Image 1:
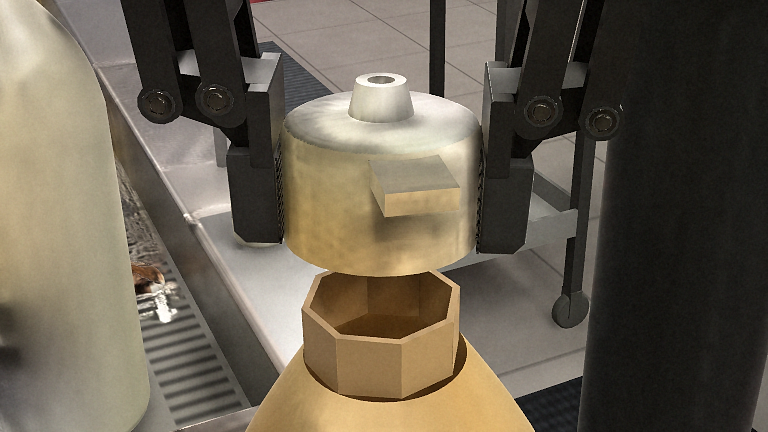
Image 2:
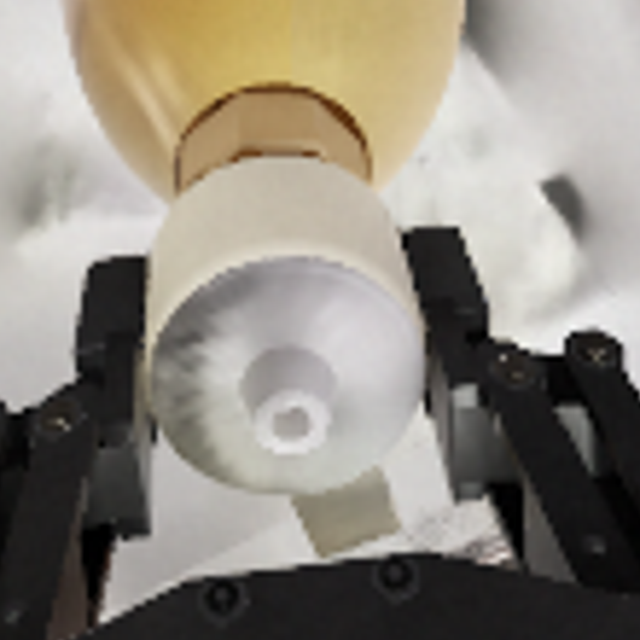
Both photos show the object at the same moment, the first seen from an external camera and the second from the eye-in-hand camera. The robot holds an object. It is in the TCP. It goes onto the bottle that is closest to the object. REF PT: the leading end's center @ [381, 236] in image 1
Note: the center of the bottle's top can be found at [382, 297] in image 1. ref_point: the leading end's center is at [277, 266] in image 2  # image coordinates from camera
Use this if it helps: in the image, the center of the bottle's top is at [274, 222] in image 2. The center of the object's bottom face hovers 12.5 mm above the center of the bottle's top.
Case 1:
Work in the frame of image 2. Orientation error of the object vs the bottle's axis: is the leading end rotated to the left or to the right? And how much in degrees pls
left, 0.5°
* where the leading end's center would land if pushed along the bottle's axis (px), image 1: [382, 291]
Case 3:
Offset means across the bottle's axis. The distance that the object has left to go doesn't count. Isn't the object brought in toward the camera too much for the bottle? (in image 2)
Yes
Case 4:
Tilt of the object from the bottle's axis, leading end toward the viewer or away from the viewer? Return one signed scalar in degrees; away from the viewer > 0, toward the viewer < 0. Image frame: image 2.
5.0
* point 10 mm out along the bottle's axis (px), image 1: [381, 253]
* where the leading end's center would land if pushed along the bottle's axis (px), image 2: [273, 212]
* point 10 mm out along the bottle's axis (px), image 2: [277, 265]
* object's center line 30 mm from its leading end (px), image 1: [380, 83]
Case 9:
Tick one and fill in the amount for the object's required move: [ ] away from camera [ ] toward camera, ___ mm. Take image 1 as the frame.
Toward camera, 1.9 mm
